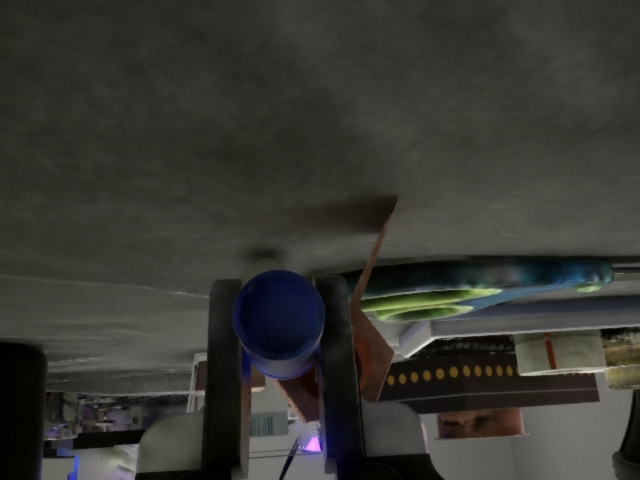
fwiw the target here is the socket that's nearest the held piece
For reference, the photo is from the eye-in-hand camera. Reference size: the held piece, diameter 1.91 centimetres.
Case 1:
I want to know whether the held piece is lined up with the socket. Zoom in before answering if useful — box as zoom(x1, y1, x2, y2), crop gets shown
zoom(140, 190, 430, 480)
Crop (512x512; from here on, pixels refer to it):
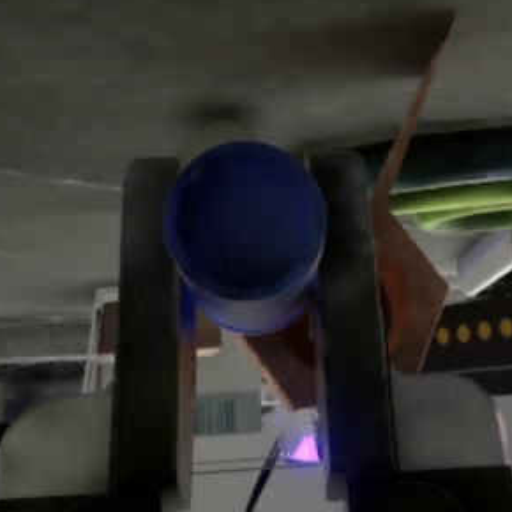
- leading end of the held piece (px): (253, 265)
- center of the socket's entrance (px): (339, 301)
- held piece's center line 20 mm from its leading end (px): (249, 241)
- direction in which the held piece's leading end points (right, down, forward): [-0.04, 0.31, 0.95]
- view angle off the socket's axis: 7°
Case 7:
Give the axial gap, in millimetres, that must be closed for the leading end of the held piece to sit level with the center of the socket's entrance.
Can't tell exactly from nearly end-on: roughly 0 to 8 mm. A side view would settle it.
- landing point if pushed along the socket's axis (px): (253, 268)
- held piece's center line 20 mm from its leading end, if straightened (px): (252, 242)
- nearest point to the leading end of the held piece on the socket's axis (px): (341, 299)
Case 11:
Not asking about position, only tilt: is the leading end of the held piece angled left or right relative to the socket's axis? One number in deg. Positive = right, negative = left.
1
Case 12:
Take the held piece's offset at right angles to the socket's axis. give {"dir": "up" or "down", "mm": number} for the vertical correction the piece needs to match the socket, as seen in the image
{"dir": "down", "mm": 5}
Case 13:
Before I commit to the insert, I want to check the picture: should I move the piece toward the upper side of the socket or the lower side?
Move it toward the lower side in the picture.
